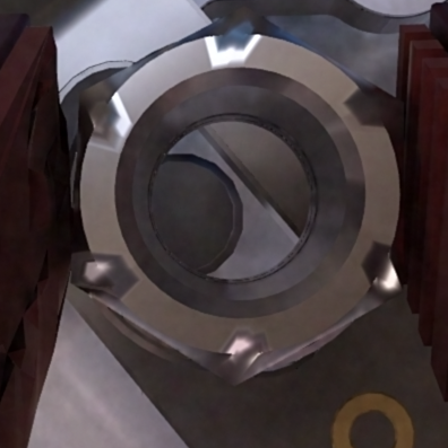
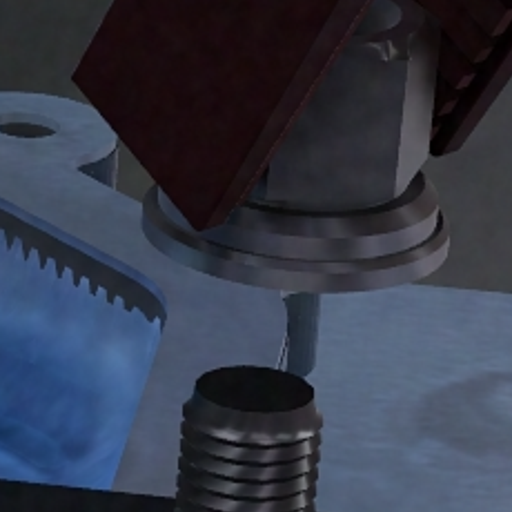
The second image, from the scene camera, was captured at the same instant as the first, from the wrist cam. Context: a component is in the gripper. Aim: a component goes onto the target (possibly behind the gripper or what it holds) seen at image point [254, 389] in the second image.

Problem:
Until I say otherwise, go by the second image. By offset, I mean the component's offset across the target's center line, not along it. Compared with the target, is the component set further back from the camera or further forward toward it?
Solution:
Further back
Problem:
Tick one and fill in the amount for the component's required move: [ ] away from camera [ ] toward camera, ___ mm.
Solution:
Toward camera, 5.3 mm
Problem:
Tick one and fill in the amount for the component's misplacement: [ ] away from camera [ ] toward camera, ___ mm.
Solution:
Away from camera, 5.3 mm
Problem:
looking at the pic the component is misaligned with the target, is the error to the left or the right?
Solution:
to the right
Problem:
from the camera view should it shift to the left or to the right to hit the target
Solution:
to the left
